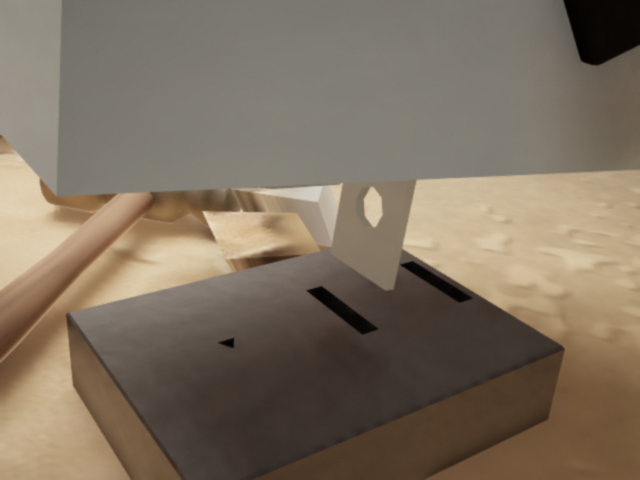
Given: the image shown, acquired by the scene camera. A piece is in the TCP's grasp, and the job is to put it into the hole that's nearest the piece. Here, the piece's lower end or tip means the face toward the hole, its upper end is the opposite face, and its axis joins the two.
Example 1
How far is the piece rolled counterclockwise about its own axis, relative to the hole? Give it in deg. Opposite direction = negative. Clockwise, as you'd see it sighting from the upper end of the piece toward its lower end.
0

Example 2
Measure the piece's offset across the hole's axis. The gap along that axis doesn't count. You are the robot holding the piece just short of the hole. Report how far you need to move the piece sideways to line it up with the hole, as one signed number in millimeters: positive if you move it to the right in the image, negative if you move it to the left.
-4.3 mm

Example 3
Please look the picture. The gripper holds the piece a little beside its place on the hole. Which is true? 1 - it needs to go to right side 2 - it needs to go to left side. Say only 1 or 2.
2

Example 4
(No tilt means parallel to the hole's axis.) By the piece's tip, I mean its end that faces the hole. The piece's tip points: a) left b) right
a

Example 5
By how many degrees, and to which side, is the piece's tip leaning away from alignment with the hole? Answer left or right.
4 degrees, left

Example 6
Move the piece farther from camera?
Yes

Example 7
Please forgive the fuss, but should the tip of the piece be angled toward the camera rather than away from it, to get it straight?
No

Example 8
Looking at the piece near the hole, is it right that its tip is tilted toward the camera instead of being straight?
Yes
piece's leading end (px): (360, 271)
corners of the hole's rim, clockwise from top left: (305, 290), (321, 286), (379, 329), (362, 334)
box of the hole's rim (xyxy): [305, 286, 379, 334]
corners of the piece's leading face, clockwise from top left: (330, 254), (337, 253), (393, 289), (385, 290)
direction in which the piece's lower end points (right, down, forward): [-0.15, 0.93, 0.34]
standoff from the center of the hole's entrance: 16.3 mm
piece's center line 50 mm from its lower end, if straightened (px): (379, 80)
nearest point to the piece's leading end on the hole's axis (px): (345, 256)
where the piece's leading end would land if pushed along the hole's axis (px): (355, 324)
